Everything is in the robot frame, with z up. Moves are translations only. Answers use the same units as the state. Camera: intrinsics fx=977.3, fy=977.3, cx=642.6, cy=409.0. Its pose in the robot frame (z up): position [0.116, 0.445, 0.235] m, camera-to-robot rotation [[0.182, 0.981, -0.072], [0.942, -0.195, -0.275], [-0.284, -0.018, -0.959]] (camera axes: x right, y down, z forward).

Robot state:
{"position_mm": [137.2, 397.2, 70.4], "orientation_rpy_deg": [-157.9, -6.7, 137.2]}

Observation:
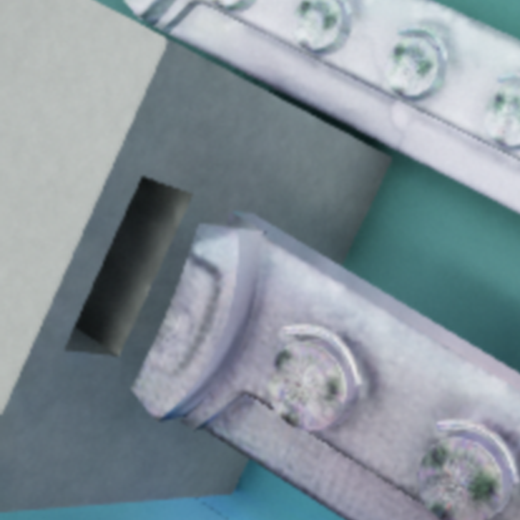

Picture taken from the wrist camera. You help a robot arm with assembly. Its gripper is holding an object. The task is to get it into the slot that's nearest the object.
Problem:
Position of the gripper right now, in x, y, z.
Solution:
[137.2, 397.2, 70.4]
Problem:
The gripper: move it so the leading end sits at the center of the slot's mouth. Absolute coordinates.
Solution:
[120.3, 368.0, 51.8]
